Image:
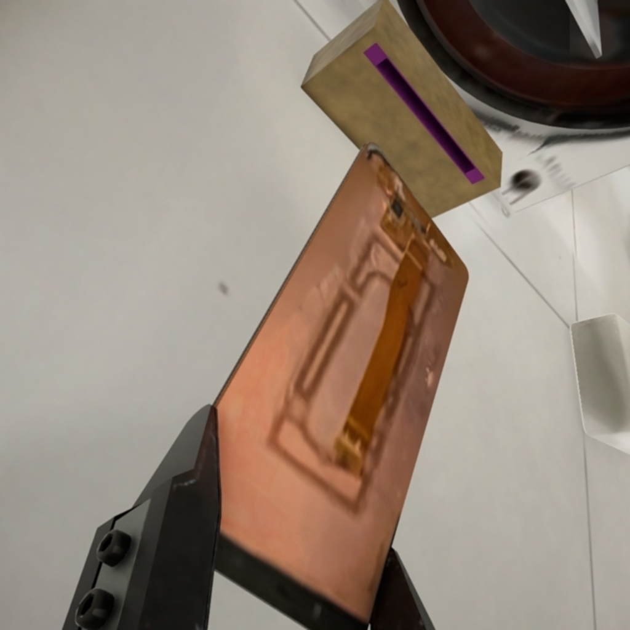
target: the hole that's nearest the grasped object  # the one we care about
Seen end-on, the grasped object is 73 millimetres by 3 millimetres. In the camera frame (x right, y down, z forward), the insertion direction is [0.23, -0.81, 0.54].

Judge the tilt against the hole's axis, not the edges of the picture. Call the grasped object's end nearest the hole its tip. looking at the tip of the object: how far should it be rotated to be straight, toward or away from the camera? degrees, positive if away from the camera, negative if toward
-5°

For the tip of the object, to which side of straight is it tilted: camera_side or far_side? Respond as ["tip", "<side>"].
["tip", "far_side"]

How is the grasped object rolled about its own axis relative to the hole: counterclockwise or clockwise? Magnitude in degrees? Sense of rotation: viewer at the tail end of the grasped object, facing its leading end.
1° clockwise

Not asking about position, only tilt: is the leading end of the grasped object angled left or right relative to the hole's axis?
Right

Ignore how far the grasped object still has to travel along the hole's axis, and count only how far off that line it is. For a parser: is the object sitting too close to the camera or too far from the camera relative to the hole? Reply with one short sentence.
It is too close to the camera.

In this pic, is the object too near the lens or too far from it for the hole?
Too near

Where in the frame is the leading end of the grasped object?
(422, 210)

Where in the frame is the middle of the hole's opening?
(428, 120)

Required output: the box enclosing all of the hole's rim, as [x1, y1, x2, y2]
[375, 57, 475, 173]

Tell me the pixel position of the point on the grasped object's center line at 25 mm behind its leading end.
(405, 251)

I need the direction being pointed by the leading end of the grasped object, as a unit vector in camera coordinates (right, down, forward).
[0.37, -0.73, 0.58]

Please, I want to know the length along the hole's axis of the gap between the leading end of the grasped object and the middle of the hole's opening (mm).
78

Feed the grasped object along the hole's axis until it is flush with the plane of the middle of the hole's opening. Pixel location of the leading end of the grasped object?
(441, 96)
